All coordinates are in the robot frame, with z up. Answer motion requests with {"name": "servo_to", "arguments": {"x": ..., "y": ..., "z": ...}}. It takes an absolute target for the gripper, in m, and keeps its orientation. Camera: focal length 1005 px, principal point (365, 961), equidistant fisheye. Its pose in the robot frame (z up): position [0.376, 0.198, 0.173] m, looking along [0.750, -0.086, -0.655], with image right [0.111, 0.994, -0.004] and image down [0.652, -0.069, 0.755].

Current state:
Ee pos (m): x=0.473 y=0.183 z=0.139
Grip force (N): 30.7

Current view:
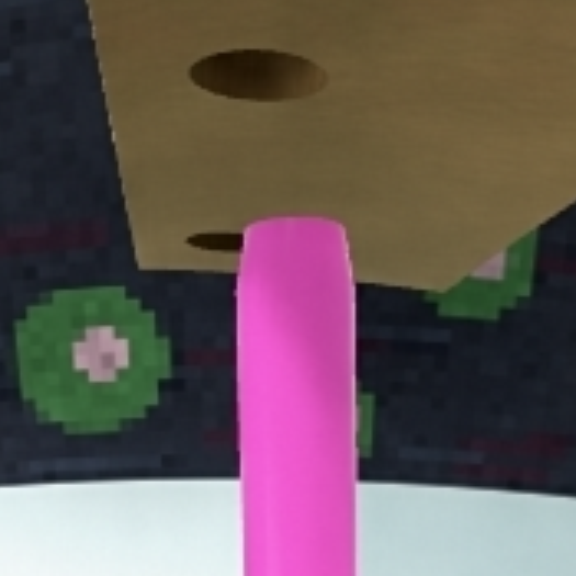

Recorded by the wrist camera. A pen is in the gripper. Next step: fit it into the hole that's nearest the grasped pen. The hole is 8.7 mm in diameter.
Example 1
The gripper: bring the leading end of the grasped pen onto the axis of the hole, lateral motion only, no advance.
{"name": "servo_to", "arguments": {"x": 0.472, "y": 0.180, "z": 0.139}}
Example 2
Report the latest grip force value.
30.7 N
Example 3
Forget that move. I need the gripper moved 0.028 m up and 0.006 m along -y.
{"name": "servo_to", "arguments": {"x": 0.473, "y": 0.177, "z": 0.167}}
